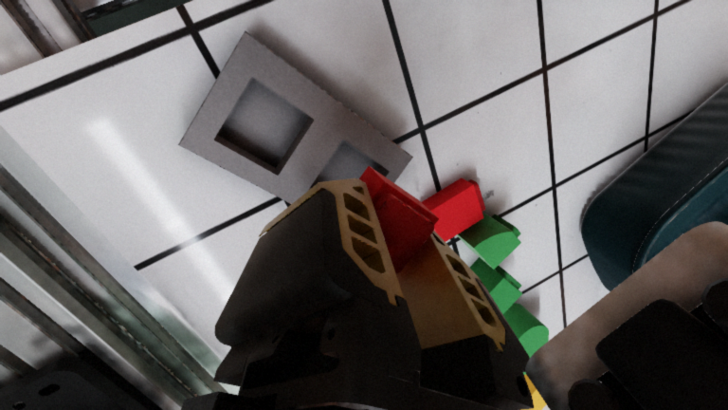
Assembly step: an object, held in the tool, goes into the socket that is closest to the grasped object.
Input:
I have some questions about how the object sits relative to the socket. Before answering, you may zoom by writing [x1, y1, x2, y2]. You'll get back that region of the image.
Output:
[210, 70, 460, 320]
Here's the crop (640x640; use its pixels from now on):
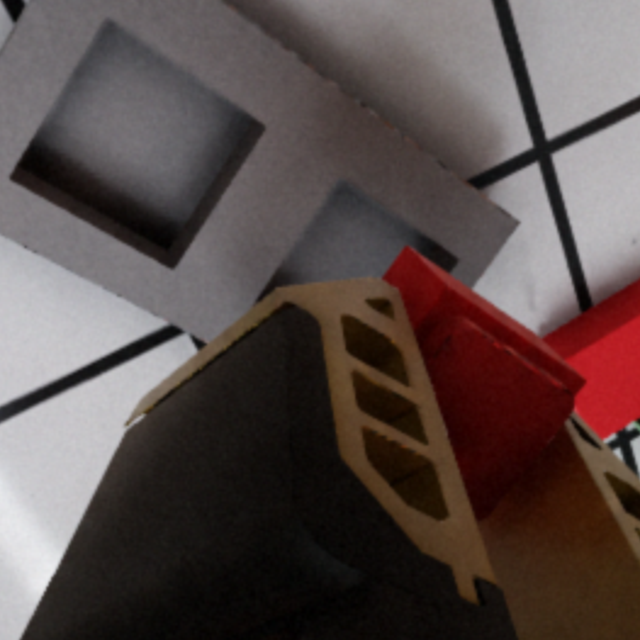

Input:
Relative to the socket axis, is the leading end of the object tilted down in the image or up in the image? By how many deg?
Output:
up, 1.5 degrees

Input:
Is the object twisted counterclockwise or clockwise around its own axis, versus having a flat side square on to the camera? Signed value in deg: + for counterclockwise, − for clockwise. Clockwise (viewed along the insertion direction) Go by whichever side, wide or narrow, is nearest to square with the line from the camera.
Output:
18.6

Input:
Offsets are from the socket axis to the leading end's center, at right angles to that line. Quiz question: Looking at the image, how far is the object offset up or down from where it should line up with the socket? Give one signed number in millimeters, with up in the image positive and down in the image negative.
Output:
+4.9 mm

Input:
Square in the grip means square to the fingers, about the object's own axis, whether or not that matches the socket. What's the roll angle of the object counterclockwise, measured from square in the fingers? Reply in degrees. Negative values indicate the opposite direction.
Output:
0.2

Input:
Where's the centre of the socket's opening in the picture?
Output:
x=357, y=285

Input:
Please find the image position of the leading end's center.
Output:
x=419, y=363

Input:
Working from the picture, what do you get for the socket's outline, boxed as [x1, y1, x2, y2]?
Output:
[247, 176, 460, 381]

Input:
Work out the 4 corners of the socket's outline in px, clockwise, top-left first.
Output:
x=339, y=176, x=460, y=259, x=372, y=381, x=247, y=312

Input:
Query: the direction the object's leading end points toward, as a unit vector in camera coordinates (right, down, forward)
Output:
[-0.30, -0.41, 0.86]

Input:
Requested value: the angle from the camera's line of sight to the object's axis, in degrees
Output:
32.7 degrees

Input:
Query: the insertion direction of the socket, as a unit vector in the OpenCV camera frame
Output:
[-0.31, -0.39, 0.87]

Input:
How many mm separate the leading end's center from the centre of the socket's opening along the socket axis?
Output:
54.4 mm

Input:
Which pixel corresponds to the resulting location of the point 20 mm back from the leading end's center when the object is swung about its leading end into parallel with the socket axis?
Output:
x=463, y=416

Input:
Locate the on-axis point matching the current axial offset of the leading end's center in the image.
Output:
x=442, y=385

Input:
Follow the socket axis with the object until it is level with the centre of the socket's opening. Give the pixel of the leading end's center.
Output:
x=338, y=266
